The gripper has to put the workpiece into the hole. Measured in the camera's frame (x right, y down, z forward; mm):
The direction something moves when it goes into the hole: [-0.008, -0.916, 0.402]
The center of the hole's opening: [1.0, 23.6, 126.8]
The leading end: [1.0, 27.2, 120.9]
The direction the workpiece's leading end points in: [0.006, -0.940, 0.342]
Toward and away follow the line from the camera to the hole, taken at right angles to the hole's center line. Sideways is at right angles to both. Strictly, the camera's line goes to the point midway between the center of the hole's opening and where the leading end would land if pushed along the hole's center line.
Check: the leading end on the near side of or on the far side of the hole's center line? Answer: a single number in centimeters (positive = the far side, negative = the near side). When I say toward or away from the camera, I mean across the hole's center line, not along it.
-0.40
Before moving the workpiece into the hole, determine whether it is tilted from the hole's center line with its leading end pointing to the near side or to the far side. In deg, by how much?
near side, 4°
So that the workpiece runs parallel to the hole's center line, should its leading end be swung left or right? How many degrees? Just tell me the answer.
left, 1°
